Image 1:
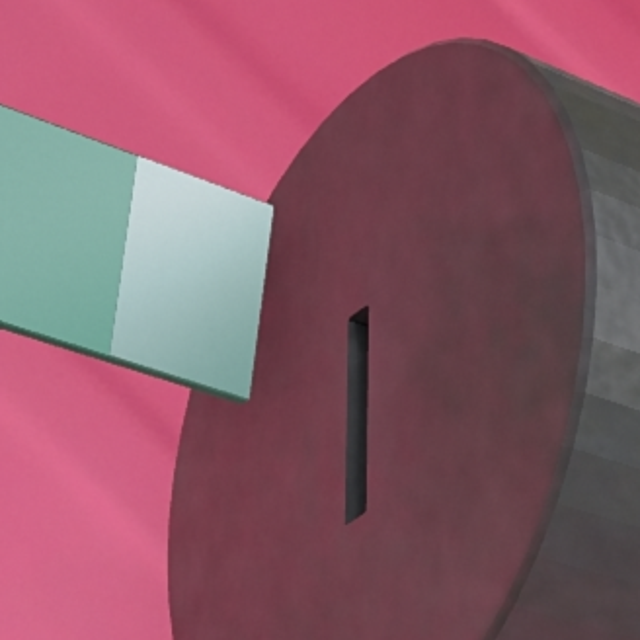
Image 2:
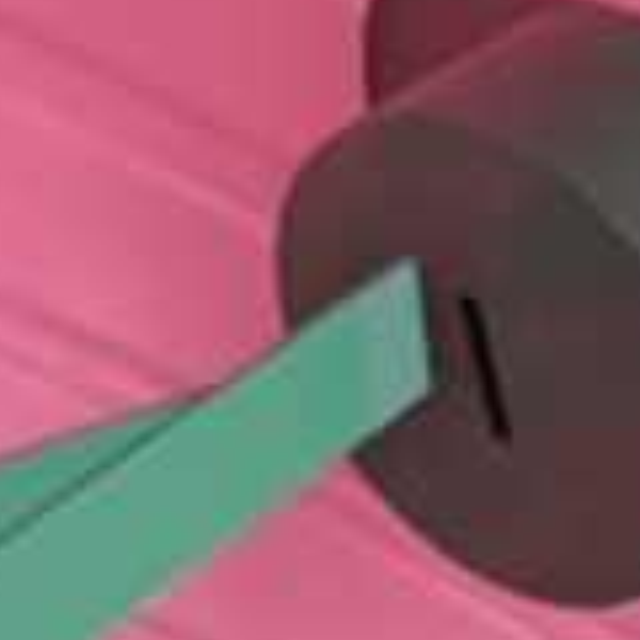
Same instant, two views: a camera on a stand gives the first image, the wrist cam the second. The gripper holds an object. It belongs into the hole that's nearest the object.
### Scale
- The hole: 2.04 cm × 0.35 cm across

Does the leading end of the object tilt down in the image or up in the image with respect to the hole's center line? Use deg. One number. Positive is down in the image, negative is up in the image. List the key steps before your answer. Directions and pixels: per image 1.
Leading end at (257, 303)
10 mm back along its center line: (152, 267)
If it were straight, that would be at (151, 269)
The difference has a component of 1.8 px up in the image
At about 11.75 px/mm, that's 1.8 / 11.75 = 0.2 mm
Its tail end leans asin(0.2 / 10) = 1° that way, so its leading end points down in the image
So: 1
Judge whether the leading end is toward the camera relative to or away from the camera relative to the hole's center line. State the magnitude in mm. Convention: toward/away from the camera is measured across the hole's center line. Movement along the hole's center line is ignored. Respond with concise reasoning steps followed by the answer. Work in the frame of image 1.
Image 1: leading end at (257, 303), hole at (357, 413)
Image 2: leading end at (416, 324), hole at (485, 369)
Let g be the gap along the axis, d the offset away from image 1's camera, and s the offset downward in image 1
s ≈ -6.6 mm
In image 1 it looks 10.8 mm out along the axis: 0.89 g + 0.47 d + 0.01 s = 10.8
In image 2 it looks -9.3 mm across the axis (down is positive): -0.9 d + 0.43 s = -9.3
Solving: g = 8.4 mm, d = 7.2 mm
So: away, 7.2 mm
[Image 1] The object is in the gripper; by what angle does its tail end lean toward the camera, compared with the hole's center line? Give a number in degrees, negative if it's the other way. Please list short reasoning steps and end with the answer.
Leading end at (257, 303)
10 mm back along its center line: (152, 267)
If it were straight, that would be at (151, 269)
The difference has a component of 0.4 px toward the camera
At about 4.88 px/mm, that's 0.4 / 4.88 = 0.1 mm
Its tail end leans asin(0.1 / 10) = 1° that way, so its leading end points away from the camera
So: 1
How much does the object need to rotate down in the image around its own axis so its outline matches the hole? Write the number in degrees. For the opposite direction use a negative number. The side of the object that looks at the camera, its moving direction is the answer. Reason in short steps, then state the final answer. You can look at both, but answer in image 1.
Across its leading end, its midline runs from (244, 401) to (269, 207)
Matched to the hole, that would run from (253, 396) to (260, 213)
So it's rolled about 9° down in the image
So: -9
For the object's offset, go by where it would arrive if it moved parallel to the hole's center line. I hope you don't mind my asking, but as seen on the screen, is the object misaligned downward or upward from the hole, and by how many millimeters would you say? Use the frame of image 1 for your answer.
Upward, 6.6 mm
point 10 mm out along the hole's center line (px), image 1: (254, 382)
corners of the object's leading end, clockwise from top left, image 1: (264, 210), (273, 205), (248, 399), (240, 403)
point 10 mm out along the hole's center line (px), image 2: (445, 400)
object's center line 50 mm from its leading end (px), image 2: (183, 492)
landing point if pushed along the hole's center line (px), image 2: (450, 300)
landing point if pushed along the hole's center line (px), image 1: (341, 331)
